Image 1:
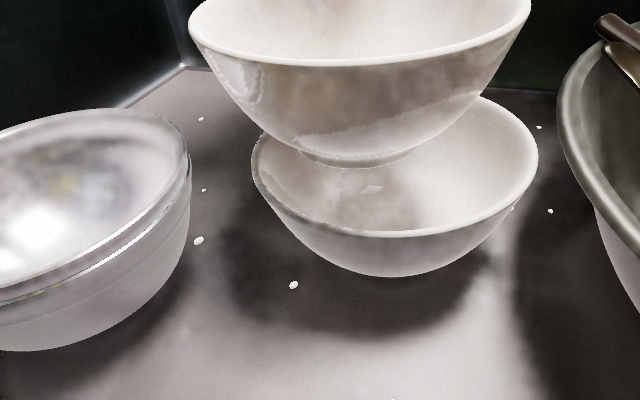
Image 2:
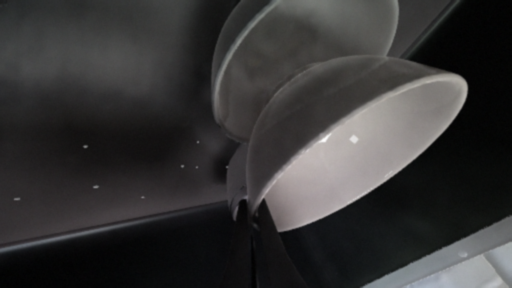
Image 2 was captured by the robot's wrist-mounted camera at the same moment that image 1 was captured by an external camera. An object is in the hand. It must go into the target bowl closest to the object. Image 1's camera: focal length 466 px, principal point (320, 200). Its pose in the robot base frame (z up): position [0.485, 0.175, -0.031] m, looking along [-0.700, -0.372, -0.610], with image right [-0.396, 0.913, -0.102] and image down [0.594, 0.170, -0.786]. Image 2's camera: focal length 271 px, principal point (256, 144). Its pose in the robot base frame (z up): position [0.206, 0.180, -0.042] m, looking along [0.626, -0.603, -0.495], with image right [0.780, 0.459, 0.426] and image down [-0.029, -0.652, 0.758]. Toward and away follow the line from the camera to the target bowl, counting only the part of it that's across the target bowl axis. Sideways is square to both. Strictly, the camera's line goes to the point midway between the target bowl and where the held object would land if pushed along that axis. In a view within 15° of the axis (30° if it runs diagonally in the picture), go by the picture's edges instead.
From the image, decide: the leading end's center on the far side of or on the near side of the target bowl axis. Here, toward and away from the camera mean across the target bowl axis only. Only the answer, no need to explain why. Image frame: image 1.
Far side

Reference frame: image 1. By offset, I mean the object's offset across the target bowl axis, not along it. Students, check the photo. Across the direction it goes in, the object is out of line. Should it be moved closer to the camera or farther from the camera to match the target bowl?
Closer

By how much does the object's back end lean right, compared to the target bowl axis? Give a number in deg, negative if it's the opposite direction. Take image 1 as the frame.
1.5

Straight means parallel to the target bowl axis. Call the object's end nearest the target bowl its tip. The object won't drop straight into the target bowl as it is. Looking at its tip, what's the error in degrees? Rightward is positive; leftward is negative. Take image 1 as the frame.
-1.5°

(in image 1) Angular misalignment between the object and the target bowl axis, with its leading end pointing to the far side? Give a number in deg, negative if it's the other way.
-0.3

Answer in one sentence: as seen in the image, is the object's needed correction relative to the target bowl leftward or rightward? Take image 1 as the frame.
Its needed correction is rightward.

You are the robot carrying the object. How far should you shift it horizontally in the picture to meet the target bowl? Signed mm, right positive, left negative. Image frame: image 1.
+12.3 mm
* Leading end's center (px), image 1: (357, 134)
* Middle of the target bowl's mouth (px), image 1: (387, 141)
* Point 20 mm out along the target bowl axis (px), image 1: (387, 96)
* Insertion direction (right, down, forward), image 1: [0.10, 0.79, 0.61]
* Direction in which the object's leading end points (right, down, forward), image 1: [0.07, 0.79, 0.61]
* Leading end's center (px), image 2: (301, 100)
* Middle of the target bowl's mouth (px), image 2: (308, 80)
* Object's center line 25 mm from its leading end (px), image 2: (324, 130)
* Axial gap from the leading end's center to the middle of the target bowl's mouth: 2.7 mm
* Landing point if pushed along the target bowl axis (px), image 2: (298, 97)
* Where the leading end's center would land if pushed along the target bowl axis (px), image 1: (358, 140)

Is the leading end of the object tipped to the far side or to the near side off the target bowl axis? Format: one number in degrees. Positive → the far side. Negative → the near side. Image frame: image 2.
1.3

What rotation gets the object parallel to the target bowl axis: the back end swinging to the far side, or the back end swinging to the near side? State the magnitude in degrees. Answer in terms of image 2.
Far side, 1.3°
